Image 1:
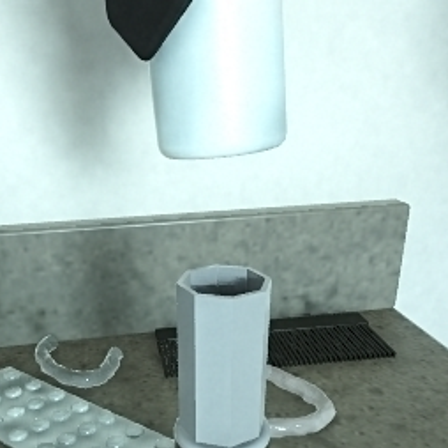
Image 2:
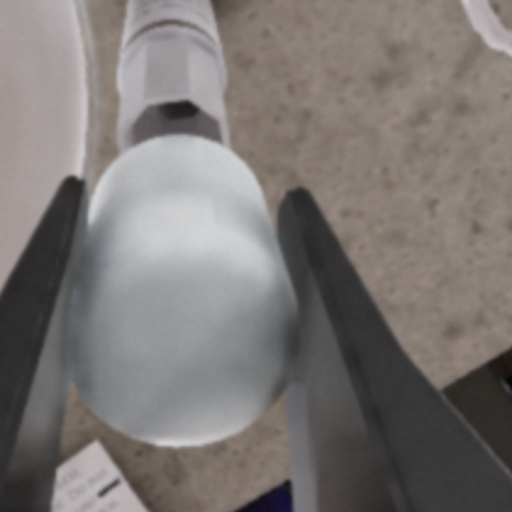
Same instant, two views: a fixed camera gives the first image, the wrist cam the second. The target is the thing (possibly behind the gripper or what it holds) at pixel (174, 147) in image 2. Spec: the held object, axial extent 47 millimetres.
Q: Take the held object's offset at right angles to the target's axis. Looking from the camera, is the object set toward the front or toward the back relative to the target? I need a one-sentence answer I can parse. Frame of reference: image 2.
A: It is set toward the front.
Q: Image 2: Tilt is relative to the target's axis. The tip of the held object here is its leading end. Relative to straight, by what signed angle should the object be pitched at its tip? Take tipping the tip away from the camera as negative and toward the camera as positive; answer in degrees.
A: +6°
